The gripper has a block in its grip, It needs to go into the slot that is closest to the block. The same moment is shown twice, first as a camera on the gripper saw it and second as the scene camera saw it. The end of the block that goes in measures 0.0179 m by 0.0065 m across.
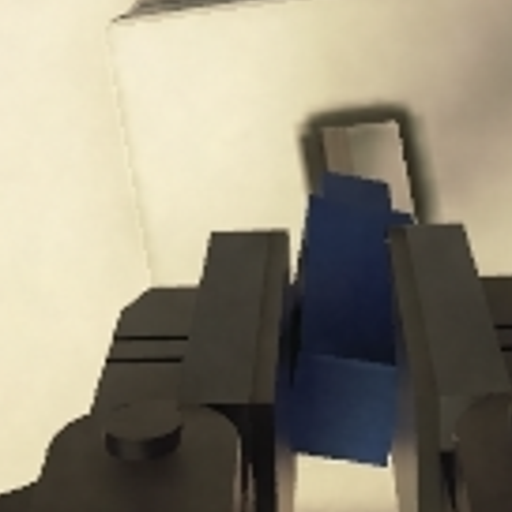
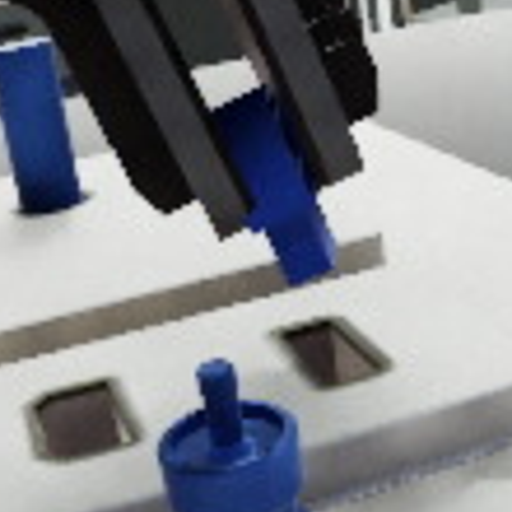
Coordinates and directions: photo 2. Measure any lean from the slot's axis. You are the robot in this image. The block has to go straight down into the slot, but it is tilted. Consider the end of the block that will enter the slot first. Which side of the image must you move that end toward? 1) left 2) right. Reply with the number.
1
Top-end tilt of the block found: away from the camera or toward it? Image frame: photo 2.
The top end is tilted 9° away from the camera.
